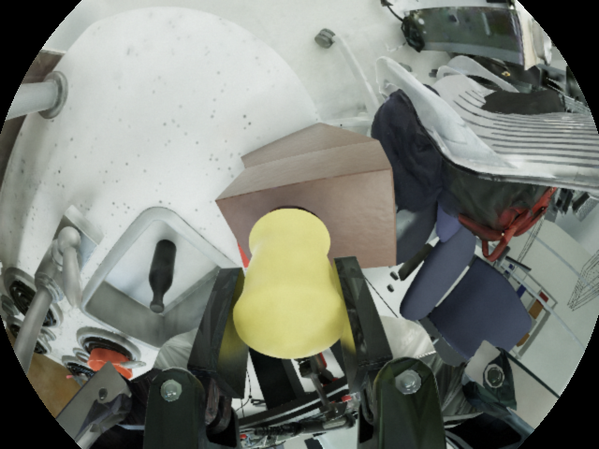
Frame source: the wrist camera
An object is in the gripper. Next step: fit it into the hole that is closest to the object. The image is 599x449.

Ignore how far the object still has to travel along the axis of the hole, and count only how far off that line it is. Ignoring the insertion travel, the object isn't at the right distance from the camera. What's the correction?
Move it farther from the camera.
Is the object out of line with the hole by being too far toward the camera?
Yes
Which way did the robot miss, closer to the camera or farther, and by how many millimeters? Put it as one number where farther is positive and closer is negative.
-15.8 mm
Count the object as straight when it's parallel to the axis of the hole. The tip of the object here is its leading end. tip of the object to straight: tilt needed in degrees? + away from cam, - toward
-12°
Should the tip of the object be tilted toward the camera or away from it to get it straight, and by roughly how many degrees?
Toward the camera, 12°
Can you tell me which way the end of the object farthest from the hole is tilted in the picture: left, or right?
Right
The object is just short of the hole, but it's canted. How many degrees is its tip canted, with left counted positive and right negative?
+11°
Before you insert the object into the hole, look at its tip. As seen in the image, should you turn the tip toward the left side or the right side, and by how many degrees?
The right side, 11 degrees
